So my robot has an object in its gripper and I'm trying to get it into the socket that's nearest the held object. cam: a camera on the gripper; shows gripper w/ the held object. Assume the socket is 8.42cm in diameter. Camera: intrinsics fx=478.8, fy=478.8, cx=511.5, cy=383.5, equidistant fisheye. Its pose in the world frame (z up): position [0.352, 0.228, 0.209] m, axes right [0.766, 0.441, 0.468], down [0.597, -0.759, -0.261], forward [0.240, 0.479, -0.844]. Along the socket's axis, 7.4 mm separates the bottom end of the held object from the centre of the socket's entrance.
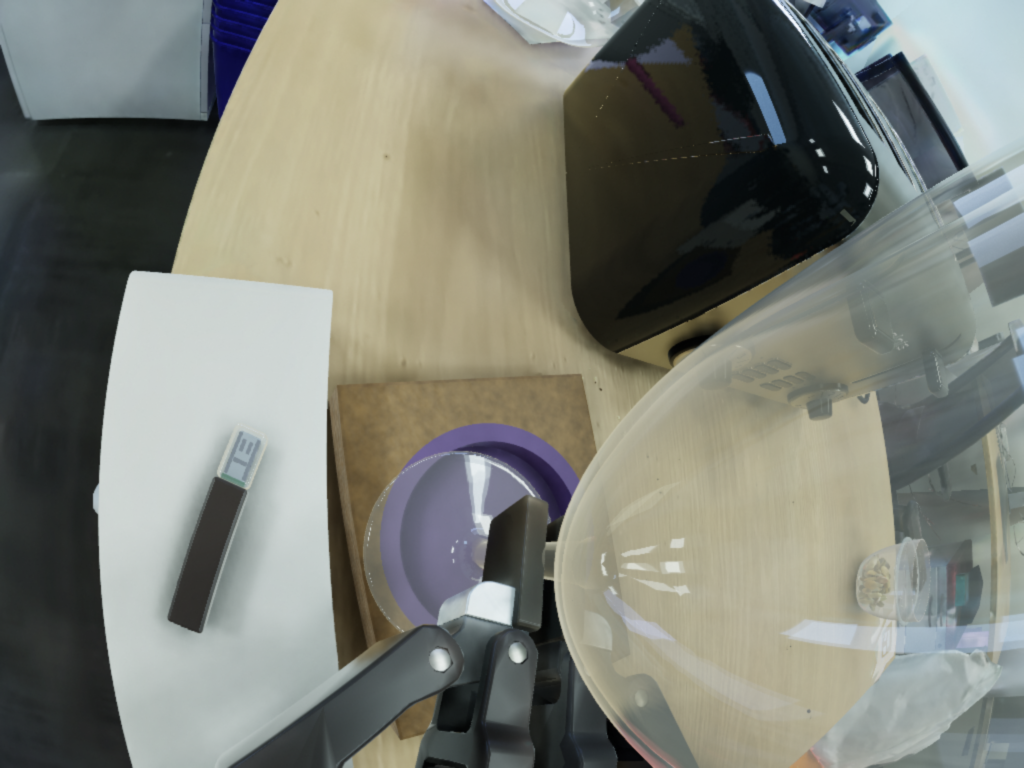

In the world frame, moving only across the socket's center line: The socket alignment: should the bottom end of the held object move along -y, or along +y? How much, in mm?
13.0 mm +y
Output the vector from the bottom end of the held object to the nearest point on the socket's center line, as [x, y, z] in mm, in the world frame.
[13.1, 13.0, 0.0]
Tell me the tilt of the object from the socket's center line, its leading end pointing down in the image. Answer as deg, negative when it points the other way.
1
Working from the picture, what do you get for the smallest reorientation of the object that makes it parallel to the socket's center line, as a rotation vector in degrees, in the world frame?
[0, 1, 0]
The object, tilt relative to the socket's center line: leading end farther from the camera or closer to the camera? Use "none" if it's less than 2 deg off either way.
none
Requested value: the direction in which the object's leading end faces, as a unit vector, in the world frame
[0.02, 0.00, -1.00]
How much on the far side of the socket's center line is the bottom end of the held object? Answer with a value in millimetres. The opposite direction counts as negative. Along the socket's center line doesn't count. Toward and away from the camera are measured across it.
-17.3
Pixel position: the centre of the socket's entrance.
[498, 540]
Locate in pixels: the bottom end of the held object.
[465, 552]
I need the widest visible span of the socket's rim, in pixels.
196
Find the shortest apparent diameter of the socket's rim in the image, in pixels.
180
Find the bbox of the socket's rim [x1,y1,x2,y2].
[400, 442, 580, 637]
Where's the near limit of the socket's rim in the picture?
[400, 528]
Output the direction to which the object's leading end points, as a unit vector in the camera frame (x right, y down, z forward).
[-0.46, 0.27, 0.85]
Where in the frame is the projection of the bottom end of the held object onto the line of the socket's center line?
[506, 540]
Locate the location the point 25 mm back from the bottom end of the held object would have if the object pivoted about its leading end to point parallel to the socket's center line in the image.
[493, 556]
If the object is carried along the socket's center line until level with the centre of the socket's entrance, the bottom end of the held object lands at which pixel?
[458, 551]
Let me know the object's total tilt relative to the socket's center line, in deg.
1
